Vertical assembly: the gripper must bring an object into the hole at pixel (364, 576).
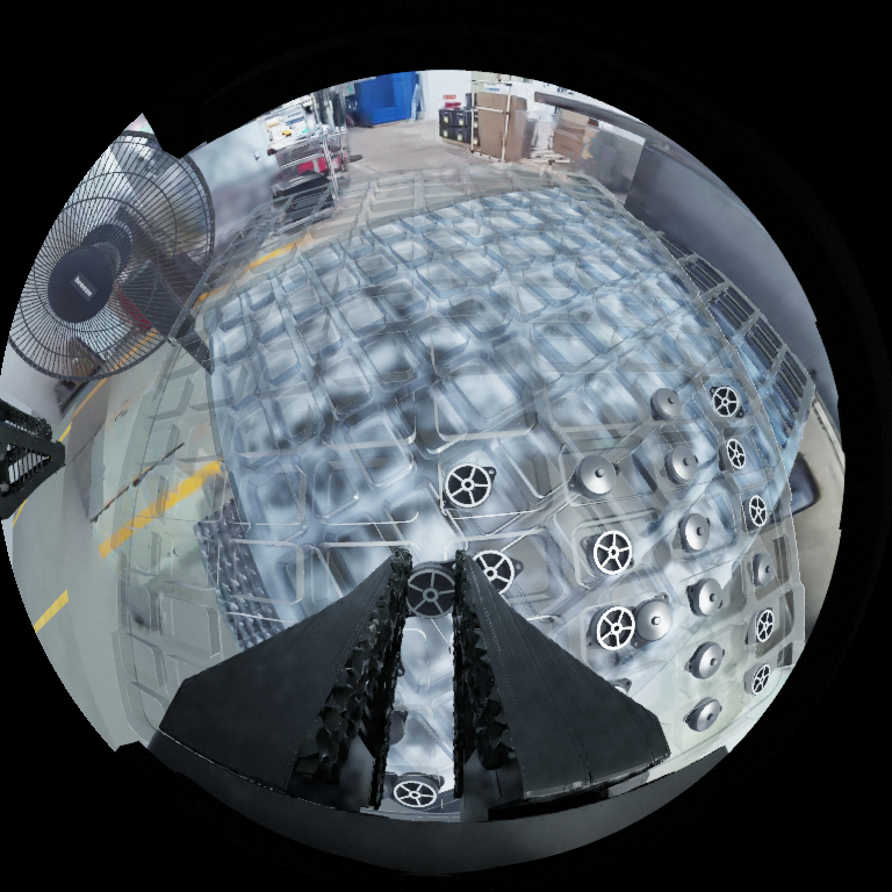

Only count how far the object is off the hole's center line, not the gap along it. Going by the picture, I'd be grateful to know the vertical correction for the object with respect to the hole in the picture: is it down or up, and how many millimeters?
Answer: Up, 3 mm

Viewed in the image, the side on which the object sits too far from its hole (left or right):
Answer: Right

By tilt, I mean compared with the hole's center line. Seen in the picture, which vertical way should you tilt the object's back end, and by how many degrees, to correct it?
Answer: Up, 18°
